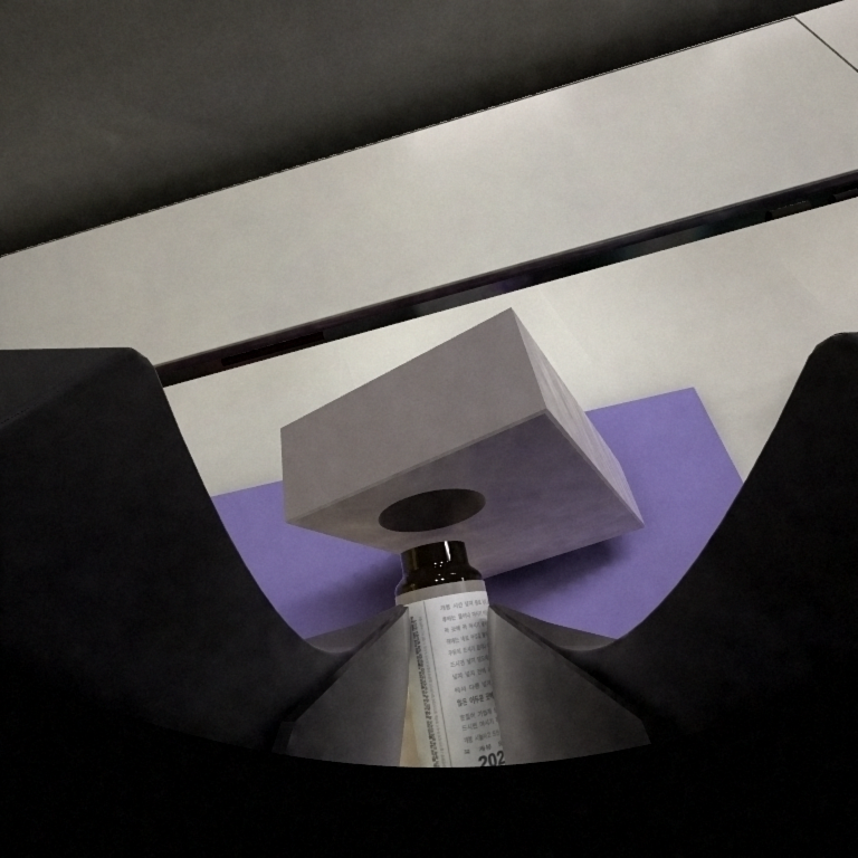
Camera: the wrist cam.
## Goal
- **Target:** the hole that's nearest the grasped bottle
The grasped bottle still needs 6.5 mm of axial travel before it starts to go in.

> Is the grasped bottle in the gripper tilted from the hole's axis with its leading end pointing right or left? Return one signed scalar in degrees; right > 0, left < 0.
0.6

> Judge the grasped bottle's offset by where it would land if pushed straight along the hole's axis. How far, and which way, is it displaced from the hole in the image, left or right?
2 mm left

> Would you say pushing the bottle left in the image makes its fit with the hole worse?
Yes

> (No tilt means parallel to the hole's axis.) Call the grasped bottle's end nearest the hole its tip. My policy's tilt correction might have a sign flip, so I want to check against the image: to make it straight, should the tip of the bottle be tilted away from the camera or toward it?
The tip should be tilted away from the camera.

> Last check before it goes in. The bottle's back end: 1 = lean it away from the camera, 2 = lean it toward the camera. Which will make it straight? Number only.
2

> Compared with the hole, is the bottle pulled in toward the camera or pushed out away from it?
Pushed out
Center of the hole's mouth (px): [432, 512]
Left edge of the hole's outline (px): [378, 522]
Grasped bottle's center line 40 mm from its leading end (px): [461, 711]
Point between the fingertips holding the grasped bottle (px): [444, 619]
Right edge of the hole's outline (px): [485, 501]
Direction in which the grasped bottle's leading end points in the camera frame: [-0.18, -0.90, 0.40]
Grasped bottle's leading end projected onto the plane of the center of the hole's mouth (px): [428, 527]
